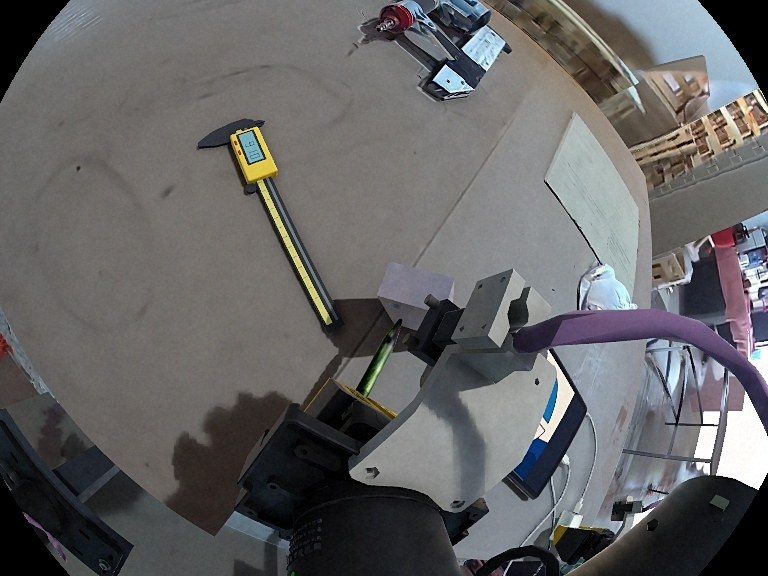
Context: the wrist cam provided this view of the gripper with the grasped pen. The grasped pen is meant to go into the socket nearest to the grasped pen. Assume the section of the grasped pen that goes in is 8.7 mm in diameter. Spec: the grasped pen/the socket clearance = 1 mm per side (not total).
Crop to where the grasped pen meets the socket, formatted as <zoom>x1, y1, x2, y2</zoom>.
<zoom>350, 270, 450, 370</zoom>
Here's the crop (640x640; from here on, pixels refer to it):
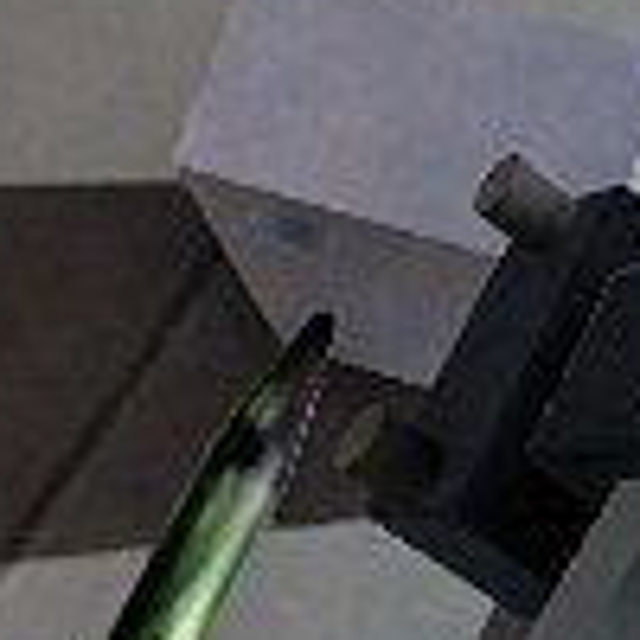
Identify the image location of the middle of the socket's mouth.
[291, 230]
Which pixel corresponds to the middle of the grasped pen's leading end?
[329, 310]
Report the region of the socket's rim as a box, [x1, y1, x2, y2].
[247, 210, 336, 250]
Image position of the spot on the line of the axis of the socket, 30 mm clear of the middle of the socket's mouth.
[199, 477]
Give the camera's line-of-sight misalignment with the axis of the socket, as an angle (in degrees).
75 deg
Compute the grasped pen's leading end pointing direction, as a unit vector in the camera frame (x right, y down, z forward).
[0.45, -0.78, 0.44]
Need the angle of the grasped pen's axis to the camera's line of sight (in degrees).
68 deg
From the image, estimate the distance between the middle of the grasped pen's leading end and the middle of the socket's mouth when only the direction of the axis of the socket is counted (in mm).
6.4 mm
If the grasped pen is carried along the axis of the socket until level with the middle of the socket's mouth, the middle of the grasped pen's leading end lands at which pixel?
[347, 259]
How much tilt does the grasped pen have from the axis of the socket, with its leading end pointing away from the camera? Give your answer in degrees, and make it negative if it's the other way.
9
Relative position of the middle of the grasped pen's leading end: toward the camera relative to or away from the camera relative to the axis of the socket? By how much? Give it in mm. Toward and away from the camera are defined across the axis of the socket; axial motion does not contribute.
Hard to tell from this view: probably between 1.0 mm away and 13.0 mm away. I'd look again from closer, or from another side.
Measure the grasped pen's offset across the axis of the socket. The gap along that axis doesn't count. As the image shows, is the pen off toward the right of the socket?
Yes
